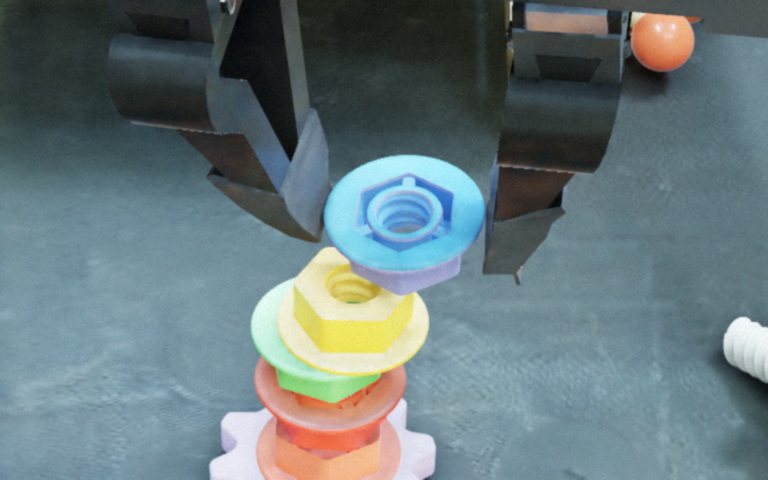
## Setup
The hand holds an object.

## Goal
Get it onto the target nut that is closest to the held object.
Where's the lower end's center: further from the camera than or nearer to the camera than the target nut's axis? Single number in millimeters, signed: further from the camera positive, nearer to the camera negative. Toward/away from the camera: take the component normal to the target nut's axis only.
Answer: 1

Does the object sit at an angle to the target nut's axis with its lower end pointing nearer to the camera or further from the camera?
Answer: further

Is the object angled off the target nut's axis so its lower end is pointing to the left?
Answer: no

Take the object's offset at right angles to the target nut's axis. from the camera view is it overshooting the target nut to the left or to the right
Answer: to the right

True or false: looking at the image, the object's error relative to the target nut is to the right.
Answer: True
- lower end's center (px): (407, 250)
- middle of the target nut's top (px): (353, 282)
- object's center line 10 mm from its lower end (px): (404, 218)
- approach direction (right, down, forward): [-0.03, 0.75, 0.66]
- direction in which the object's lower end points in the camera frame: [0.06, 0.68, 0.73]
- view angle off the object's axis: 43°
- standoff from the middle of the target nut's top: 9 mm
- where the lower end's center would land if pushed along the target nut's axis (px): (405, 280)
